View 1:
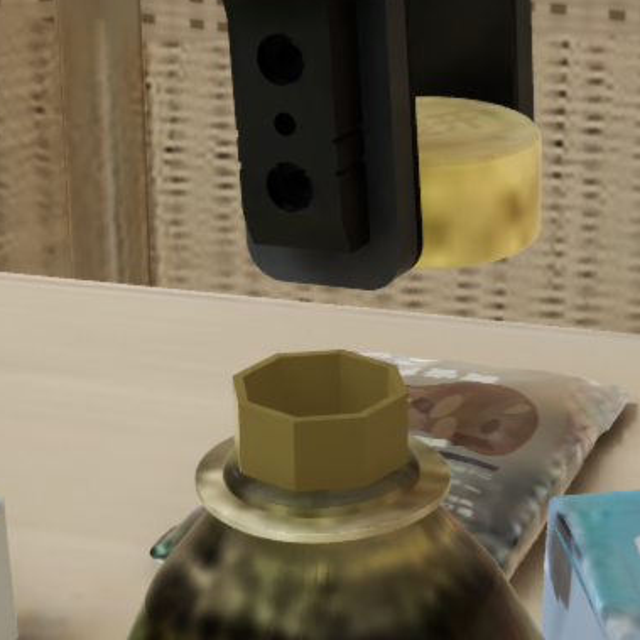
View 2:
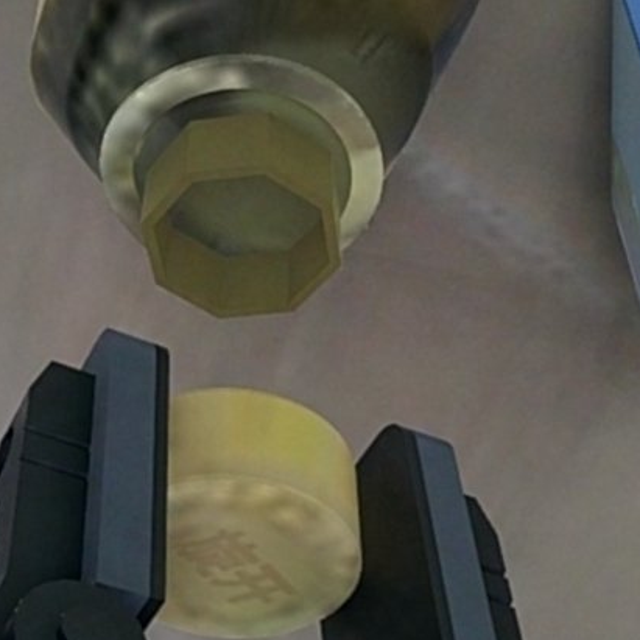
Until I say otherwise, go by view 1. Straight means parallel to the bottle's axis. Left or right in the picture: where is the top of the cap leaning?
Right

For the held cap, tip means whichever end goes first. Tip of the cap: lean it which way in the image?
Right

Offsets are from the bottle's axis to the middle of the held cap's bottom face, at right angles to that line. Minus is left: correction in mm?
-15 mm

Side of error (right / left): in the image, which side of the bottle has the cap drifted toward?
Right

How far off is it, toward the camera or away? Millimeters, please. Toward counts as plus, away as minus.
+1 mm

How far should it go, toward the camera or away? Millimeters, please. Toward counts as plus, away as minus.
-1 mm
